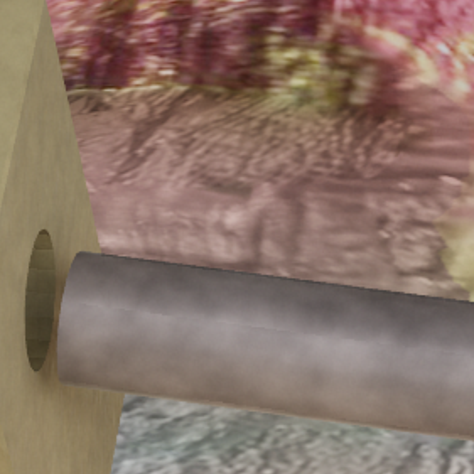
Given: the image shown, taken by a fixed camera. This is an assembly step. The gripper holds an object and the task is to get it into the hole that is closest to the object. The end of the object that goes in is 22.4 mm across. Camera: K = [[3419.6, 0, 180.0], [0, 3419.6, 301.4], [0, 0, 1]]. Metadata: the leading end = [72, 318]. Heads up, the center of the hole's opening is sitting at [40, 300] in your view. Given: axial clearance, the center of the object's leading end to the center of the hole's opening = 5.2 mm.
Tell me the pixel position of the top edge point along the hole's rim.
[44, 228]

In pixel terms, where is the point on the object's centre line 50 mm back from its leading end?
[372, 357]

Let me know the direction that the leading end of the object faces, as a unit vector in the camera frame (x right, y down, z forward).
[-0.98, -0.13, 0.16]

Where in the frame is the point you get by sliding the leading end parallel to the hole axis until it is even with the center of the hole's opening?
[41, 316]

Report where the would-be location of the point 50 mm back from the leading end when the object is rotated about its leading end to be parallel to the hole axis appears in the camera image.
[374, 335]

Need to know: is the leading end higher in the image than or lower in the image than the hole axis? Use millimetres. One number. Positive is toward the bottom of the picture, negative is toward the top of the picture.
2.6

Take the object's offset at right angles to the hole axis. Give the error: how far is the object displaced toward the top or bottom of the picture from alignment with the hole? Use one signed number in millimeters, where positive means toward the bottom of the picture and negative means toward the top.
+2.6 mm

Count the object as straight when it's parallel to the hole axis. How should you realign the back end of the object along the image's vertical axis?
Tilt it up

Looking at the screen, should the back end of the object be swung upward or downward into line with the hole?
upward

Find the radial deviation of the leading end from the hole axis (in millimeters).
3.1 mm
